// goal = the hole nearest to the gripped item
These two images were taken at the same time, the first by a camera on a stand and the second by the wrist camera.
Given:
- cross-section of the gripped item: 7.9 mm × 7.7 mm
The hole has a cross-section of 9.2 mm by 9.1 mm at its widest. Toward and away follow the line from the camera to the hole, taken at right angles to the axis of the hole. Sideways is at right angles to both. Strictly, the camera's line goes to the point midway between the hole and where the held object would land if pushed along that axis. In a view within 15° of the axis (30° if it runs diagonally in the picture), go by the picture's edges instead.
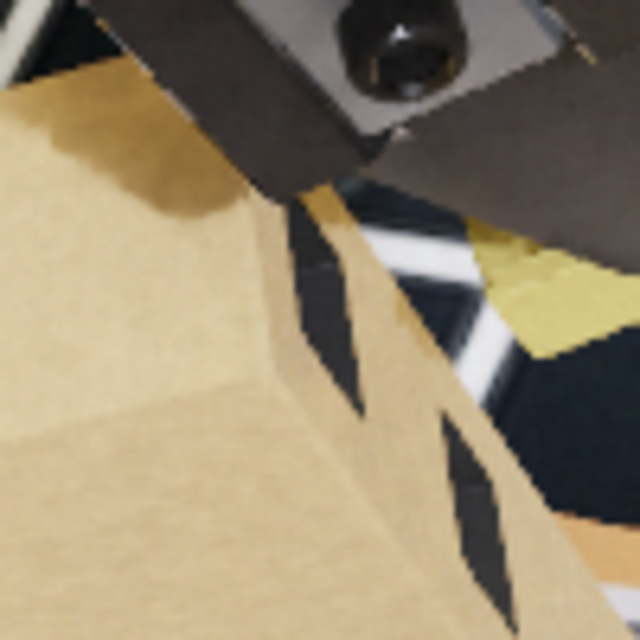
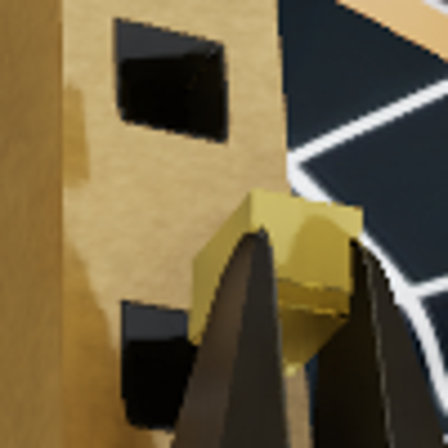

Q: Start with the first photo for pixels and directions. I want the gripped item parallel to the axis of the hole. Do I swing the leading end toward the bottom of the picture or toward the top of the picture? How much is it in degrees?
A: 7° up
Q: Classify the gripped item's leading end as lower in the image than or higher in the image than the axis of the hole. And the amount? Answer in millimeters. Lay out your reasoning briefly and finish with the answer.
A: Leading end at (489, 260), hole at (322, 296)
Gap along the axis ≈ 8.5 mm
Pushed straight in, it lands at (322, 304)
Its miss has a component of 8.1 px toward the bottom of the picture
Scale that way ≈ 20.35 px/mm
Offset = 8.1 / 20.35 = 0.4 mm
Answer: 0.4 mm lower
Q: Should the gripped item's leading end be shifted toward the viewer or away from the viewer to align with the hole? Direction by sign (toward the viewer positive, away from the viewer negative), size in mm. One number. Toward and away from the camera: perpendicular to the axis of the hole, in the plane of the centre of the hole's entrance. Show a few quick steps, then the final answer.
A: The first photo: leading end at (489, 260), hole at (322, 296)
The second photo: leading end at (242, 320), hole at (184, 371)
Let g be the gap along the axis, d the offset away from the first photo's camera, and s the offset downward in the first photo
s ≈ 0.4 mm
In the first photo it looks 8.2 mm out along the axis: 0.98 g + 0.21 d = 8.2
In the second photo it looks 0.5 mm across the axis (right is positive): -0.95 d + 0.31 s = 0.5
Solving: g = 8.5 mm, d = -0.4 mm
Answer: -0.4
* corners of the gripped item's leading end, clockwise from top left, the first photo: (441, 159), (504, 234), (537, 361), (473, 287)
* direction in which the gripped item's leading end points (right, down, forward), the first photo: [-0.83, 0.39, 0.40]
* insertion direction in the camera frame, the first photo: [-0.88, 0.27, 0.38]
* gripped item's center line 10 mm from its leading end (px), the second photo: (298, 261)
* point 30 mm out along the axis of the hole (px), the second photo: (386, 157)
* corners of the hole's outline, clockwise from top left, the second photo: (125, 304), (237, 324), (244, 438), (128, 420)
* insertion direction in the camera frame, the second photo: [-0.47, 0.54, 0.70]
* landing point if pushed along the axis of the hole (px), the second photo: (191, 373)
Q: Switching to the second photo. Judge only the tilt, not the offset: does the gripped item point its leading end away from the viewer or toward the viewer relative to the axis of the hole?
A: away
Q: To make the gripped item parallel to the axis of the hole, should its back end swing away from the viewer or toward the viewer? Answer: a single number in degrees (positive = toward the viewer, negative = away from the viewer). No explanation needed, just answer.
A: -7
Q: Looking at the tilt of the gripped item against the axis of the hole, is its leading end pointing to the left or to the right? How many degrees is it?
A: 0°
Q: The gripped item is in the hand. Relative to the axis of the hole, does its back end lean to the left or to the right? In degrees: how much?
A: 0°
